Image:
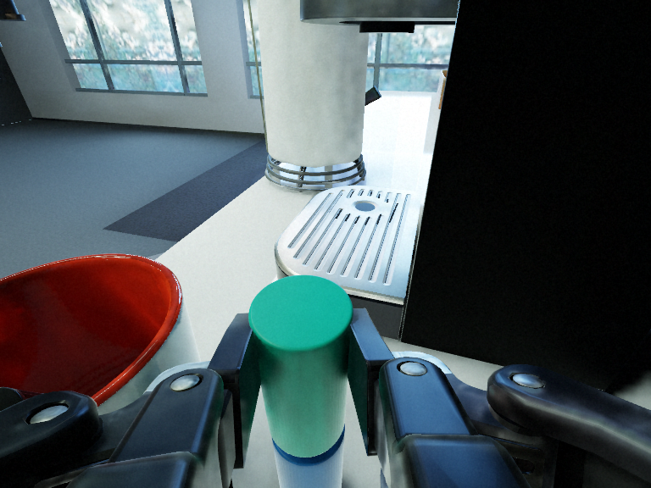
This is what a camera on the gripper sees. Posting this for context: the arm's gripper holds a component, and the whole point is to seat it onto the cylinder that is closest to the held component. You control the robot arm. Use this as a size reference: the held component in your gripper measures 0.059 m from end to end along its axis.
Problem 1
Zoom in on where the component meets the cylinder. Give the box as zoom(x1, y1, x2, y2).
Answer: zoom(190, 208, 470, 488)
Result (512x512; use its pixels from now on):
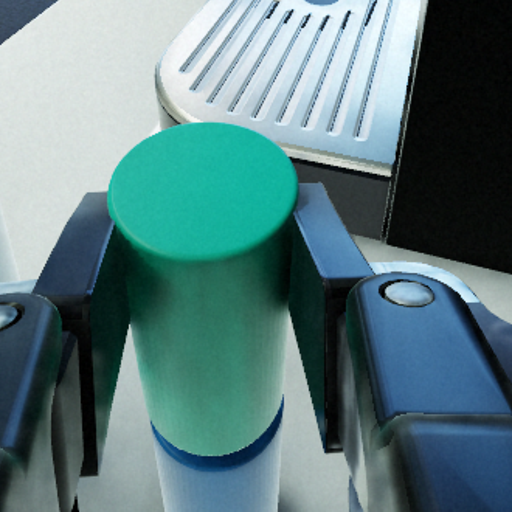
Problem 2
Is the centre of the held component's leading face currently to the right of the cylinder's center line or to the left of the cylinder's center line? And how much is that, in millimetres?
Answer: Left, 0.3 mm
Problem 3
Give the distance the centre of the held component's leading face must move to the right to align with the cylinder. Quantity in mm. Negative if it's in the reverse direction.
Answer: 0.3
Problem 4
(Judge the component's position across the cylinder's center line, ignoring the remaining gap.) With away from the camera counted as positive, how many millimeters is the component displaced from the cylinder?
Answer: -0.8 mm
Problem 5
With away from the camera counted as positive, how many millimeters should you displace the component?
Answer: 0.8 mm
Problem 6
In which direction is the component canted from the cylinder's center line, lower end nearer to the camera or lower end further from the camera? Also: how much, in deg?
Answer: Further, 2°
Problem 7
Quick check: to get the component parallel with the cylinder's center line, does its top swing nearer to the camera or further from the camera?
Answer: Further
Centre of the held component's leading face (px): (214, 380)
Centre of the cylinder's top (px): (216, 394)
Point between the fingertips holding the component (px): (206, 236)
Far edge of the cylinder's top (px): (212, 332)
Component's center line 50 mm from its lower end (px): (205, 219)
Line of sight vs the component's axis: 27°
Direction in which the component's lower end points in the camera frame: [-0.01, 0.82, 0.57]
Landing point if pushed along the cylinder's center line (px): (215, 398)
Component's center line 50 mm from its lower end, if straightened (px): (203, 210)
